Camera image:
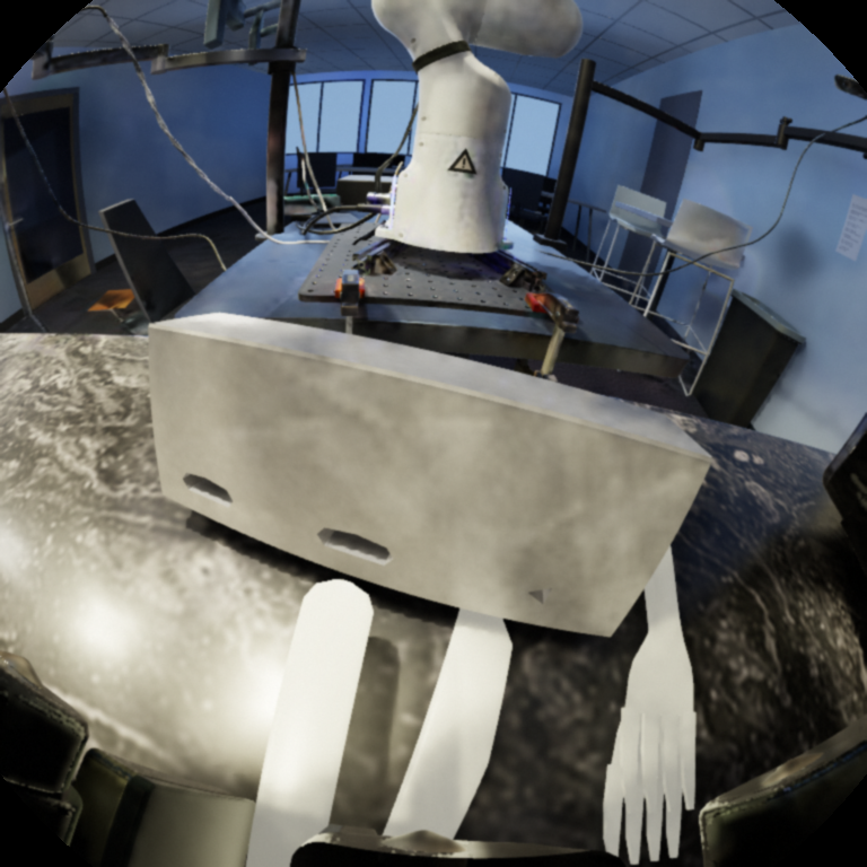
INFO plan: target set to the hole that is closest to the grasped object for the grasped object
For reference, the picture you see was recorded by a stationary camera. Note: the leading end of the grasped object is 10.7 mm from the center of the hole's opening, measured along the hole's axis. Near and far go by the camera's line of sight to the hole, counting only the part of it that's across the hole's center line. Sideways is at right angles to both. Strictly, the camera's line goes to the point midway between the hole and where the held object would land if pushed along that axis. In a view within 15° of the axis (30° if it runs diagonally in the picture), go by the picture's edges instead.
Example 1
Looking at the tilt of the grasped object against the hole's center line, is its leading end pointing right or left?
left
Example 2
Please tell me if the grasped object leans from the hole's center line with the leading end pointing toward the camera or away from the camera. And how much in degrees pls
toward, 9 degrees
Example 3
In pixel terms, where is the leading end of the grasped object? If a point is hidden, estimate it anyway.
(342, 581)
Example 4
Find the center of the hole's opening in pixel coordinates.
(354, 545)
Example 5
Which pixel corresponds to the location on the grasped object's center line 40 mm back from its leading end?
(300, 796)
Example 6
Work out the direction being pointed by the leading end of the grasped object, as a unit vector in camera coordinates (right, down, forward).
[0.04, -0.58, 0.82]
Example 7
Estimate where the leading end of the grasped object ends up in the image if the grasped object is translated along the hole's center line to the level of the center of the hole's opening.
(361, 548)
